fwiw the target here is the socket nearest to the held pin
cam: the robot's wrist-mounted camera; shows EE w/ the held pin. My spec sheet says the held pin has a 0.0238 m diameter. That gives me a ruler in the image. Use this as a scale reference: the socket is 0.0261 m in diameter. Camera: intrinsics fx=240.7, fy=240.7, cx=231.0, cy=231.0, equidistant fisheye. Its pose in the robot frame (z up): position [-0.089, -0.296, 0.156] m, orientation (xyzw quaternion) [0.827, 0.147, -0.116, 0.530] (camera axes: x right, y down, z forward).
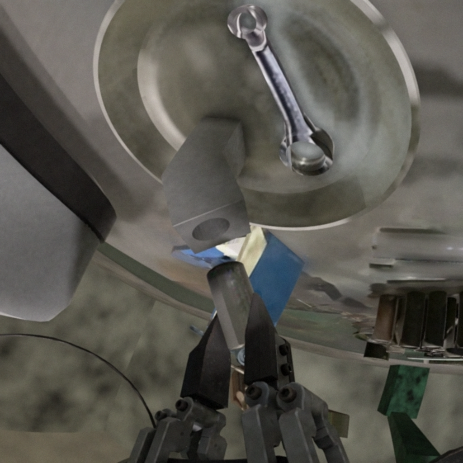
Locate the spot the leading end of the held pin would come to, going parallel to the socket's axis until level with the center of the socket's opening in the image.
(210, 229)
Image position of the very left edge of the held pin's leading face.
(206, 276)
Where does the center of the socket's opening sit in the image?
(211, 229)
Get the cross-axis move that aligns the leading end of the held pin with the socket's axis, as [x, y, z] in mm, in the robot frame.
[0.3, -0.2, -0.2]
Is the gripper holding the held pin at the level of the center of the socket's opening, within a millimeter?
No
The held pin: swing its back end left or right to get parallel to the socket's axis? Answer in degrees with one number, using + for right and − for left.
1
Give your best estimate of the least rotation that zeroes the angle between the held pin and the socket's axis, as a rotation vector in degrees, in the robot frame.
[3, 2, -3]
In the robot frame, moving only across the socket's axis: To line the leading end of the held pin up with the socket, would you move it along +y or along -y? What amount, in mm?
0.2 mm -y
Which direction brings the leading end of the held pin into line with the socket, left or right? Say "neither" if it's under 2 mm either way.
neither
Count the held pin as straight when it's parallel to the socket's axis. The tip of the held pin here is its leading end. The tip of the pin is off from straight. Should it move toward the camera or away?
toward
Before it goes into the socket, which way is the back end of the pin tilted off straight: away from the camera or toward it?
The back end is tilted 4° toward the camera.
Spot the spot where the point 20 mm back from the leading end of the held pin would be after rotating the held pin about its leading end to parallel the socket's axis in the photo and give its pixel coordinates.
(235, 300)
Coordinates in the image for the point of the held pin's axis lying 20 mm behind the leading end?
(234, 300)
